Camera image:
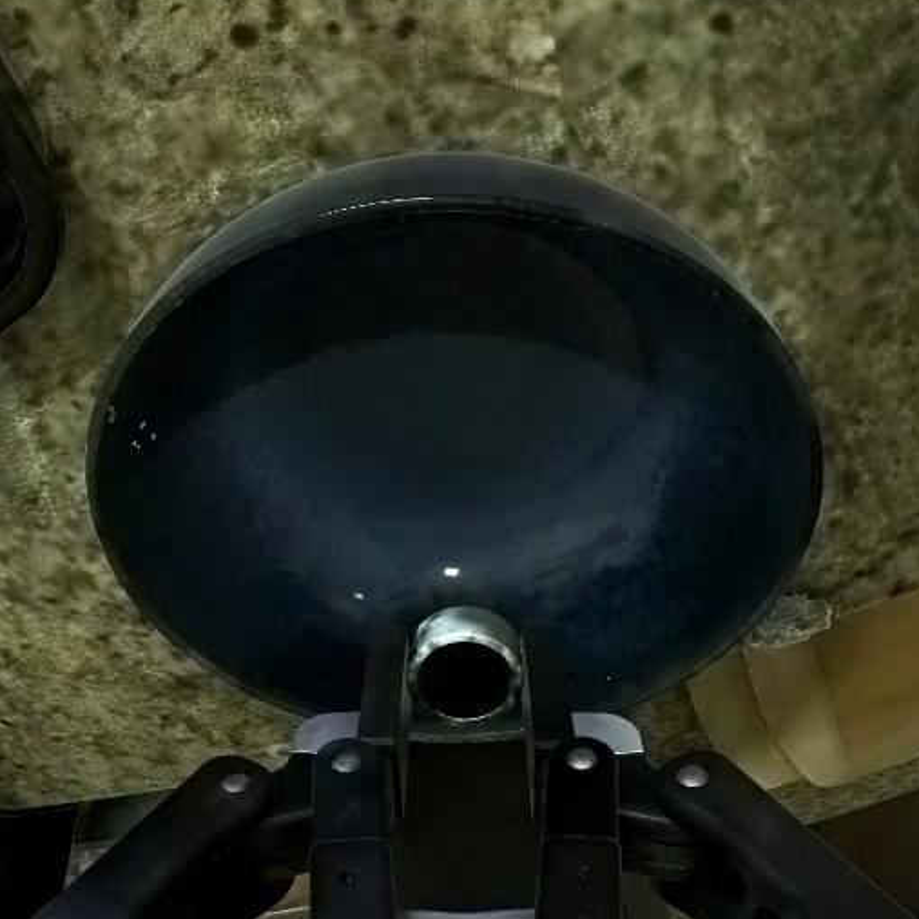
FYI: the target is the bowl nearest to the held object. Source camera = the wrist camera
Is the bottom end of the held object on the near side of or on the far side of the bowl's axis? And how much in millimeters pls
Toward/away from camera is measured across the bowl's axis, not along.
1 mm to the far side
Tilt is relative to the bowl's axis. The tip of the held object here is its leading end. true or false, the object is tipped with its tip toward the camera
false
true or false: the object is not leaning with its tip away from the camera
false
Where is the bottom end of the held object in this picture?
[465, 653]
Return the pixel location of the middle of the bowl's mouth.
[454, 547]
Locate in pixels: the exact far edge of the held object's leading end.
[465, 697]
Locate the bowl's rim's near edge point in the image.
[452, 211]
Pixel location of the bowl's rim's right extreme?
[803, 539]
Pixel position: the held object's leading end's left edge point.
[408, 652]
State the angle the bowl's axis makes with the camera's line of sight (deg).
47
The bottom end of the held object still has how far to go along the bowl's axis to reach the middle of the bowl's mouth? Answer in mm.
31 mm
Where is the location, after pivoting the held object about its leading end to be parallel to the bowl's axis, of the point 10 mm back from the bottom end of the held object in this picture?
[465, 691]
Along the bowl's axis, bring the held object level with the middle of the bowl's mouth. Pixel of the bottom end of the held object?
[464, 549]
